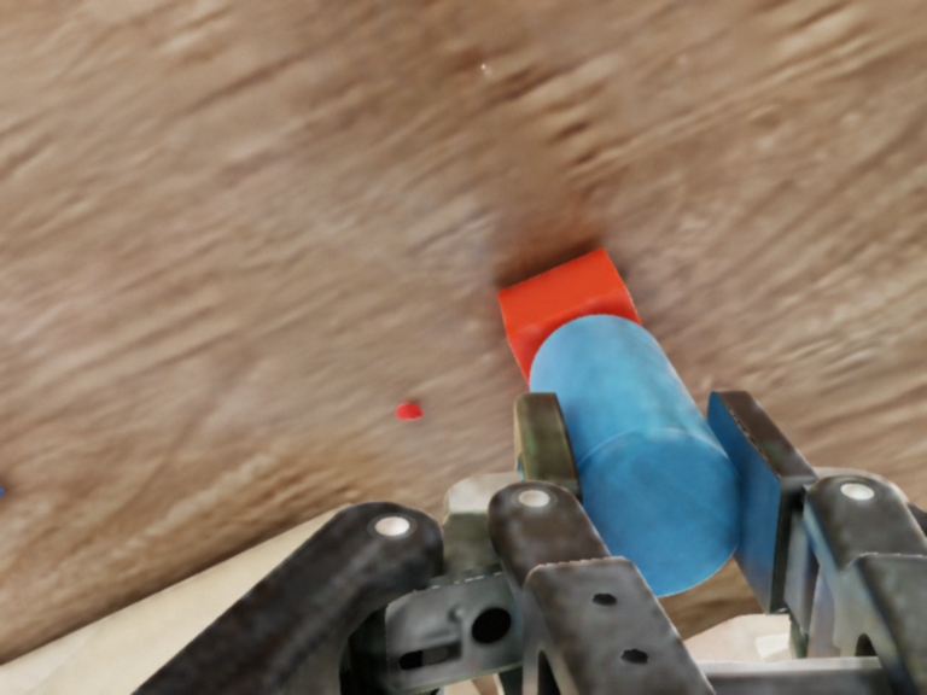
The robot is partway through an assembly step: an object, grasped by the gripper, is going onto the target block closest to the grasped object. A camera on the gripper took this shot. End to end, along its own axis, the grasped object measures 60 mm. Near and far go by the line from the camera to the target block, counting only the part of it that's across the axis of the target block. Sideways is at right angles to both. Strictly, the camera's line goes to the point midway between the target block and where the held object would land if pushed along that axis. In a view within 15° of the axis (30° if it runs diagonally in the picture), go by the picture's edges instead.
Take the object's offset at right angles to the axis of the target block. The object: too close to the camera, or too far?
Too close
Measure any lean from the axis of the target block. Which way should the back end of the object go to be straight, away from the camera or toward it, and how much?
Away from the camera, 5 degrees.
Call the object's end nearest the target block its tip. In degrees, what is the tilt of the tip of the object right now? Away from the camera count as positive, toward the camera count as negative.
+5°
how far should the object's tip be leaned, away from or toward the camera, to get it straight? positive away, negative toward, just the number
-5°
